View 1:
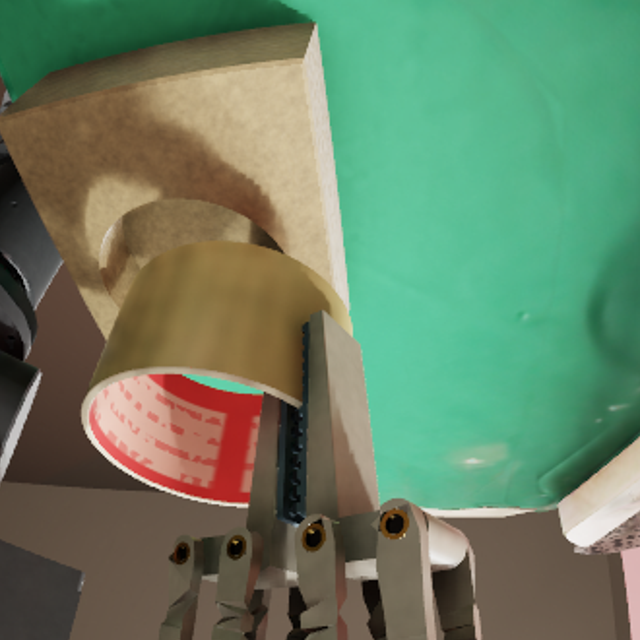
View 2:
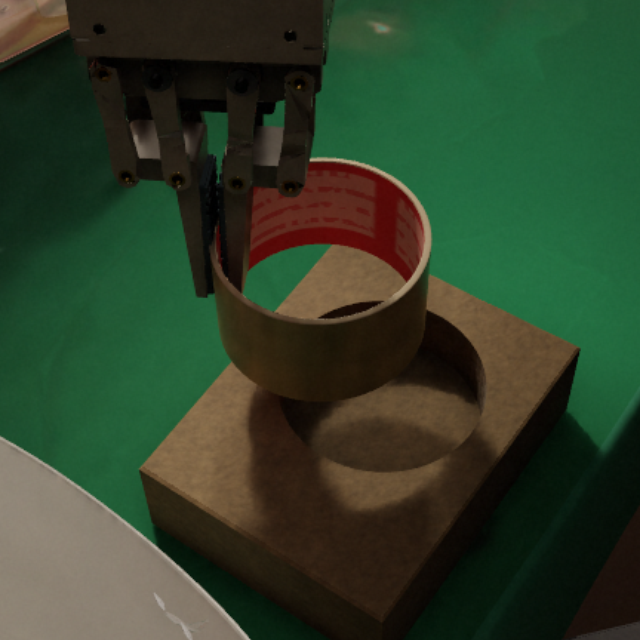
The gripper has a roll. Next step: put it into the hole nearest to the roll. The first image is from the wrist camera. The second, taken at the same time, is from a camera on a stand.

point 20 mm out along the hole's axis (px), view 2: (381, 354)
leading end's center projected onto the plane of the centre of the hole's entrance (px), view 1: (251, 272)
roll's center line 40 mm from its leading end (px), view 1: (215, 426)
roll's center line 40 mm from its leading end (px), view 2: (319, 252)
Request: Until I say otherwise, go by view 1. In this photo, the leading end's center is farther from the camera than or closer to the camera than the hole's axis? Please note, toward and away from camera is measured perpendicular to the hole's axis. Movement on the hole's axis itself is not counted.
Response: closer
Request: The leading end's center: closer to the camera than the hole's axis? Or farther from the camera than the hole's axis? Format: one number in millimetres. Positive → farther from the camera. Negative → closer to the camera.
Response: -15.5
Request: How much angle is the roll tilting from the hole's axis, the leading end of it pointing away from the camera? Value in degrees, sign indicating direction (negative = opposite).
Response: -1
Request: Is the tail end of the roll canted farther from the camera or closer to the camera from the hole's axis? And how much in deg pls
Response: farther, 1 degree
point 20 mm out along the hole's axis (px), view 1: (182, 318)
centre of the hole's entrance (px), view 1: (194, 284)
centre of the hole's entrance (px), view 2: (380, 382)
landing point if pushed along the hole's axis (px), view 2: (322, 362)
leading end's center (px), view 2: (320, 317)
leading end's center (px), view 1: (236, 330)
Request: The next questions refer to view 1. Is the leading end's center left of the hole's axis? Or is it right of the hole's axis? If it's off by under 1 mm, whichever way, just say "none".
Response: right
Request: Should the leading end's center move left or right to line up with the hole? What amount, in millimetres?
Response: left, 20.4 mm
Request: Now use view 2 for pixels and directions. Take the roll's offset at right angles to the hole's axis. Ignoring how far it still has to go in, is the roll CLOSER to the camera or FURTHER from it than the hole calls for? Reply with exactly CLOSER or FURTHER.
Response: FURTHER
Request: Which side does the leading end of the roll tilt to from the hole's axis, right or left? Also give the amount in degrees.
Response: 0 degrees
